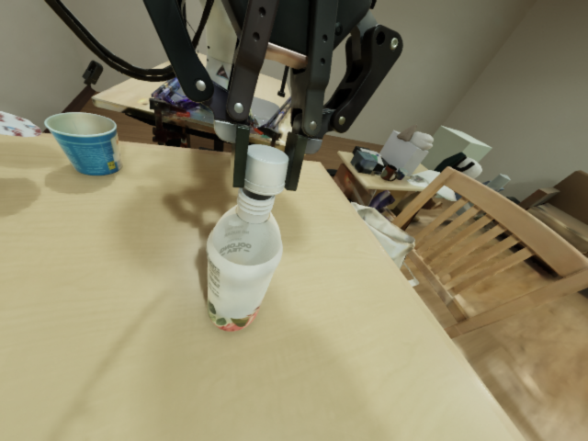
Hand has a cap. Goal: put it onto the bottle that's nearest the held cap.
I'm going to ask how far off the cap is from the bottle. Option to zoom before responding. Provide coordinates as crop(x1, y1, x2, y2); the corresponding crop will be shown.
crop(210, 120, 310, 220)
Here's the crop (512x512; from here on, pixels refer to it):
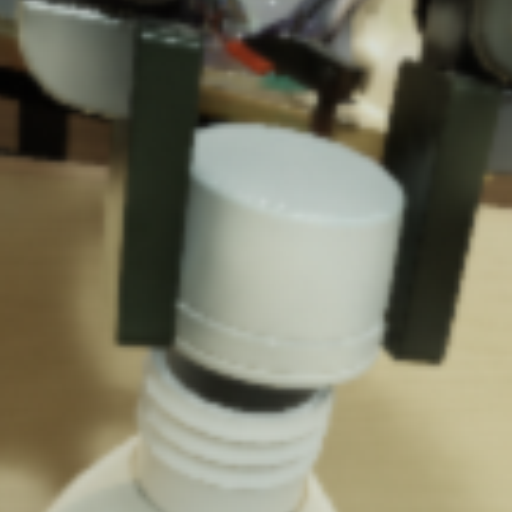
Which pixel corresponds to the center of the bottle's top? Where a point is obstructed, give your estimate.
(244, 362)
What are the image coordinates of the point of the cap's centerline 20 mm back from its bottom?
(291, 191)
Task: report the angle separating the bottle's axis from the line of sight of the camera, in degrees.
54°
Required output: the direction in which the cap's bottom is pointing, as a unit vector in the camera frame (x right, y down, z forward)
[-0.26, 0.77, 0.59]
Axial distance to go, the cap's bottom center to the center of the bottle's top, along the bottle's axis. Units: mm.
2 mm
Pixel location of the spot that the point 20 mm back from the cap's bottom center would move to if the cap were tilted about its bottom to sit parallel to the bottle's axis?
(293, 198)
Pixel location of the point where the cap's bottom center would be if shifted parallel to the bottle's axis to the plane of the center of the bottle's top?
(263, 337)
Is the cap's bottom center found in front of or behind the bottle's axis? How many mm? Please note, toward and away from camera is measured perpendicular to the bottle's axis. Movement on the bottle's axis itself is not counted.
Behind, 7 mm
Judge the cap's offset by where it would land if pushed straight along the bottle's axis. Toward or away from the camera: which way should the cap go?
Toward the camera
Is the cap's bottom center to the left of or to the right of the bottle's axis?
Right
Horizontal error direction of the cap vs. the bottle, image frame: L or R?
R
